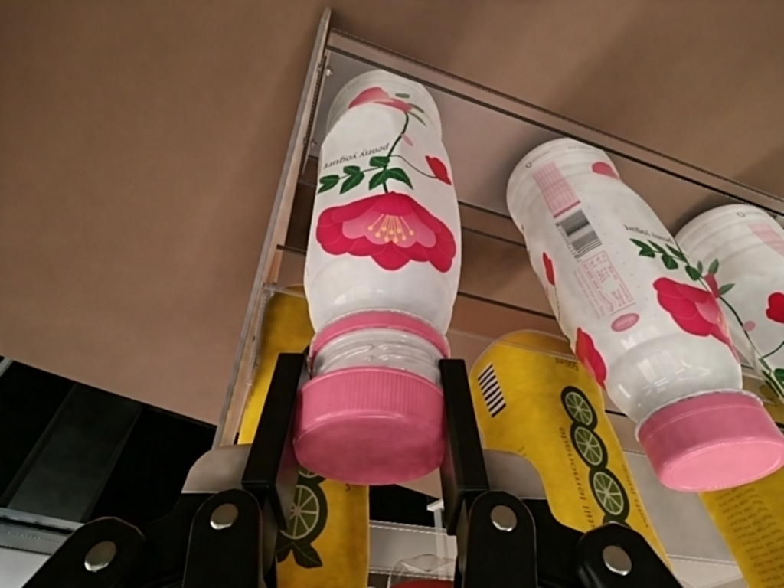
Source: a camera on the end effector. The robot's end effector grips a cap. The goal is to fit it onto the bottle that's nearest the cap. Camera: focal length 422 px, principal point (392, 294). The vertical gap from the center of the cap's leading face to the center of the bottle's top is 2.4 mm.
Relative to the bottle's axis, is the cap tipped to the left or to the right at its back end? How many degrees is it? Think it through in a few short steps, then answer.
Leading end at (372, 411)
10 mm back along its center line: (370, 447)
If it were straight, that would be at (370, 447)
The difference has a component of 0.3 px to the left
At about 4.03 px/mm, that's 0.3 / 4.03 = 0.1 mm
Its back end leans asin(0.1 / 10) = 1° that way, so its leading end points to the right
So: 1° left
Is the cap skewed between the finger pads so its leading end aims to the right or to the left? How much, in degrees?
0°
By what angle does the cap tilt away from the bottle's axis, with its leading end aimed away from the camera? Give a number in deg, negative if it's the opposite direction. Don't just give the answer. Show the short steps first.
Leading end at (372, 411)
10 mm back along its center line: (370, 447)
If it were straight, that would be at (370, 447)
The difference has a component of 0.4 px further from the camera
At about 1.95 px/mm, that's 0.4 / 1.95 = 0.2 mm
Its back end leans asin(0.2 / 10) = 1° that way, so its leading end points nearer to the camera
So: -1
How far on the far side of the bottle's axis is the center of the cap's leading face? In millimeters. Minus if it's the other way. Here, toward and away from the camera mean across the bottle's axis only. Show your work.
Leading end at (372, 411), bottle at (379, 405)
Gap along the axis ≈ 2.4 mm
Pushed straight on, it lands at (372, 403)
Its miss has a component of 1.2 px nearer to the camera
Scale that way ≈ 2.05 px/mm
Offset = 1.2 / 2.05 = 0.6 mm
So: -0.6
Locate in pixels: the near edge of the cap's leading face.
(372, 365)
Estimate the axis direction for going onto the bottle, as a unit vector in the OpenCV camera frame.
[-0.01, -0.68, 0.73]
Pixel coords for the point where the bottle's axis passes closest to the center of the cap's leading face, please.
(378, 413)
